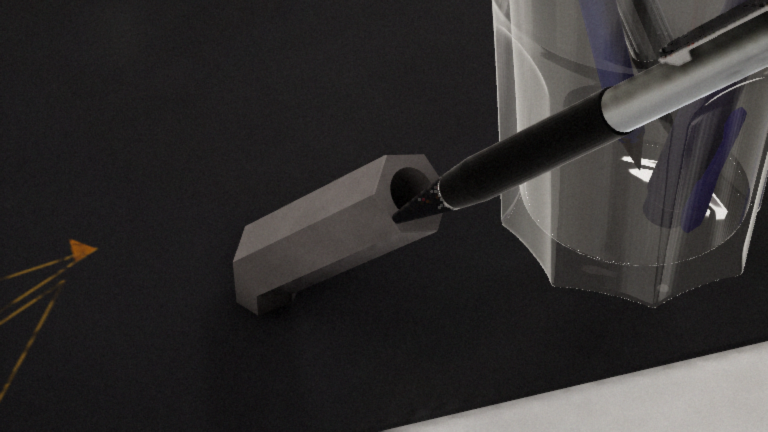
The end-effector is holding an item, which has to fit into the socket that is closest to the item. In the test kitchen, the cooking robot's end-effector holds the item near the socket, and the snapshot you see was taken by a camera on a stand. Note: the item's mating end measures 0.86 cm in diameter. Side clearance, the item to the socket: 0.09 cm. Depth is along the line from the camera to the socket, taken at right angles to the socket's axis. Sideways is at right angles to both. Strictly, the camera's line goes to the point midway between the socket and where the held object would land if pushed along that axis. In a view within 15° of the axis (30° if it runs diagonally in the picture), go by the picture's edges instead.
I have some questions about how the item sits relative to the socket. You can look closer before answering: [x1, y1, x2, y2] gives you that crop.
[300, 120, 480, 300]
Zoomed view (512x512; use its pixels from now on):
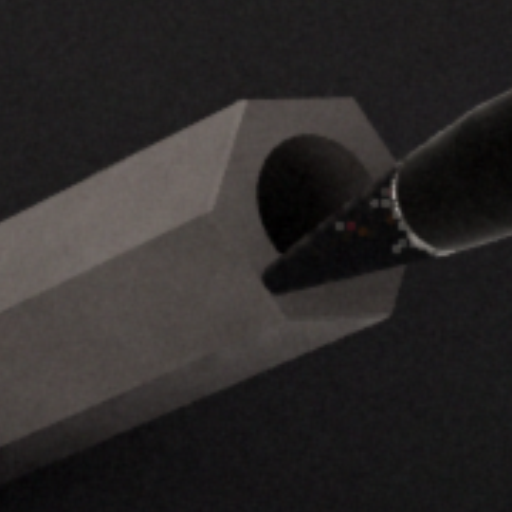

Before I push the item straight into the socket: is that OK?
No. Shift the item 3.3 mm up in the image and 7.6 mm away from the camera. Then push it straight in.
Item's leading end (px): [274, 280]
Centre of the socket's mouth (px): [319, 206]
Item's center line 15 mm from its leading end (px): [396, 220]
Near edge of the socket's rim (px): [265, 231]
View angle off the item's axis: 37 degrees
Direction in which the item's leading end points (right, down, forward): [-0.54, 0.26, 0.80]
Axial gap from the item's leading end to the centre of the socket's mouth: 1.8 mm
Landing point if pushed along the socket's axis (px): [260, 286]
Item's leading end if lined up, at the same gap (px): [333, 200]
